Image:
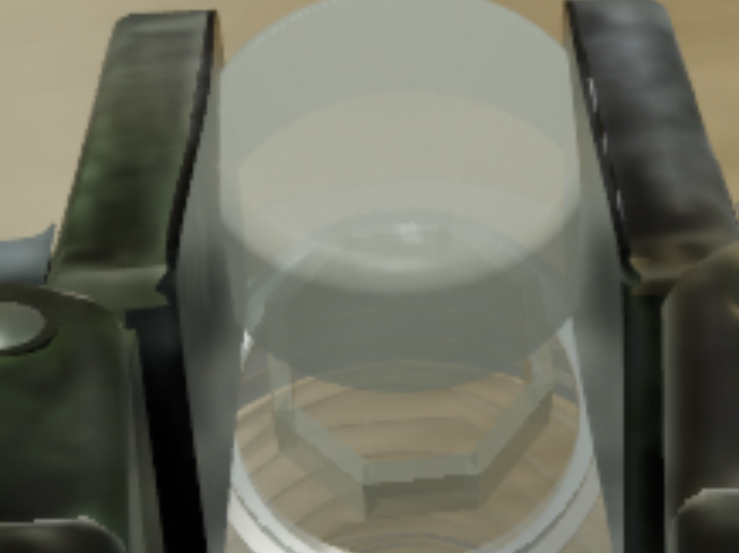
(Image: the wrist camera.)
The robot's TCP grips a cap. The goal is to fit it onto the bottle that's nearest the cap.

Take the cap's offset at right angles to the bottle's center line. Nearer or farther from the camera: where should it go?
nearer
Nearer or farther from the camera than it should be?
farther
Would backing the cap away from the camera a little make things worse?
Yes
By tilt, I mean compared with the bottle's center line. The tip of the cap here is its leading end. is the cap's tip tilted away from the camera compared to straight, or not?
no
